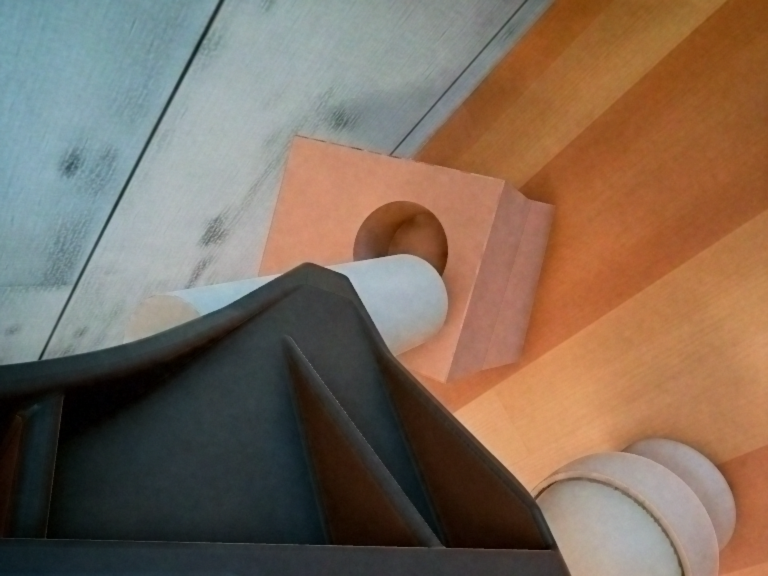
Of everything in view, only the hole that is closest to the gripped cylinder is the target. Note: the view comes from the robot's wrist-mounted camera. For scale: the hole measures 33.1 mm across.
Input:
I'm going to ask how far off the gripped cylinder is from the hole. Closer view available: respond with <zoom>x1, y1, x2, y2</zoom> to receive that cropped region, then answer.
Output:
<zoom>280, 120, 610, 450</zoom>
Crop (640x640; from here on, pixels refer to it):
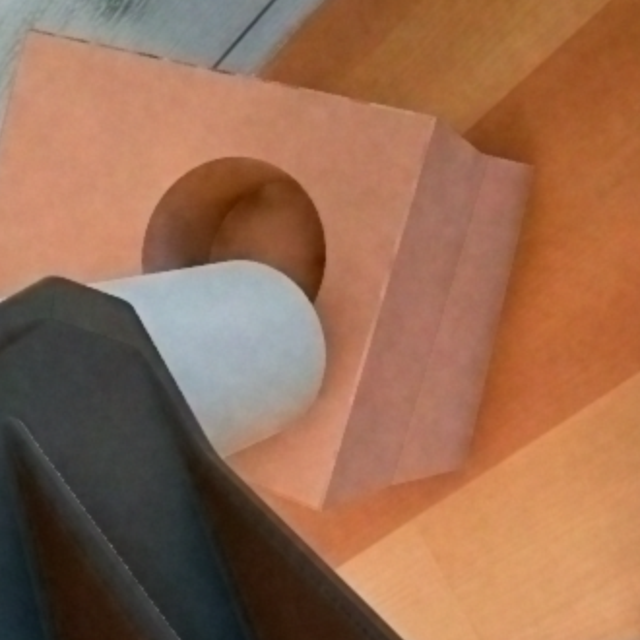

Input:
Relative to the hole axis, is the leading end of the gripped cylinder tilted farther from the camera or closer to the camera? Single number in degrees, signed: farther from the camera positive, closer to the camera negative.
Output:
-5.0

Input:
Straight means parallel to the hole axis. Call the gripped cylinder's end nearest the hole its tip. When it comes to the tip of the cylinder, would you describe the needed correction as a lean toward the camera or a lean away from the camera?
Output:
Away

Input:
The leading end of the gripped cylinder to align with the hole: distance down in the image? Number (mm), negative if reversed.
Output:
-14.7

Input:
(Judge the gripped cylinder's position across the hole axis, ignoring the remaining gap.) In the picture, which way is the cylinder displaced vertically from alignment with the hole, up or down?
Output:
Down

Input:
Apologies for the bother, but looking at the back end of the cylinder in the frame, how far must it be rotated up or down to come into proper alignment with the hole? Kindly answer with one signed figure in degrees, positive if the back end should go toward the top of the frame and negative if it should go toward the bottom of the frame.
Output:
+9.5°

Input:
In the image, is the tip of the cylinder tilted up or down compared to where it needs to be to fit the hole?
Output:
up

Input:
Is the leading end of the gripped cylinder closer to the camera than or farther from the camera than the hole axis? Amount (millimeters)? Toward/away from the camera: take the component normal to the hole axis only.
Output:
closer, 5.6 mm

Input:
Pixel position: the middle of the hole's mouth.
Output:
[230, 256]

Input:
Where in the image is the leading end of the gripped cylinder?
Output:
[244, 349]

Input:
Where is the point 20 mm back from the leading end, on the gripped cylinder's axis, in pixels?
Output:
[179, 369]

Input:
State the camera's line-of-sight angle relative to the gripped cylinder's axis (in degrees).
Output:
30.0 degrees

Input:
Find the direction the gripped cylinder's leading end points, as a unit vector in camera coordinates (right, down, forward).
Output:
[0.51, -0.13, 0.85]

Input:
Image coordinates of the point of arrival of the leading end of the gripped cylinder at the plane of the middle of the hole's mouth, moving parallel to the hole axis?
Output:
[251, 349]

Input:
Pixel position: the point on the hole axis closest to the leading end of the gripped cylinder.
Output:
[223, 255]

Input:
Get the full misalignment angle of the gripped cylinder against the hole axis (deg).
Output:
10.7 degrees
